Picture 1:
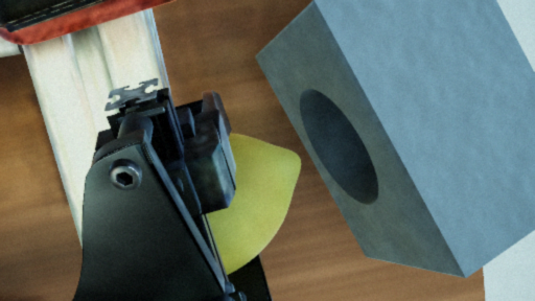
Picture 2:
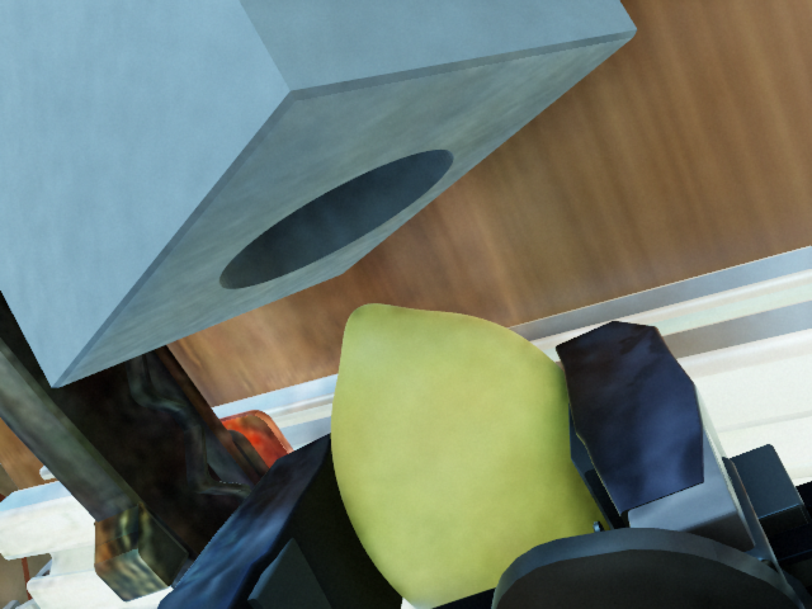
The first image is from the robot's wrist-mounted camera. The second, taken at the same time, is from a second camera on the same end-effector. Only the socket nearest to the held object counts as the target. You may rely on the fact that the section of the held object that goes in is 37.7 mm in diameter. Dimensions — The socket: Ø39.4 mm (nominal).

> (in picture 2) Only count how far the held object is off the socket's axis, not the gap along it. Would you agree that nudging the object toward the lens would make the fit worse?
No
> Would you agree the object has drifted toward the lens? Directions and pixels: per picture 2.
No
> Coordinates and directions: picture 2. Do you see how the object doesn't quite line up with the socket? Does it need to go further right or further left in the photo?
It needs to go further right.
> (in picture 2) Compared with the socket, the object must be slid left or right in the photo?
Right
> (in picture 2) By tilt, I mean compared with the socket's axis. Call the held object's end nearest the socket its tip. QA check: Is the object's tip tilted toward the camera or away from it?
The tip is tilted 9° toward the camera.
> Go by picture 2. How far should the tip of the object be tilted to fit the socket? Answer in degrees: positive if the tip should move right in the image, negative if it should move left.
+7°
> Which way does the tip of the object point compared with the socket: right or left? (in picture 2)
Left
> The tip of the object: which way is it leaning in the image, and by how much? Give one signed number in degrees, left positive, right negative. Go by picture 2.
7°
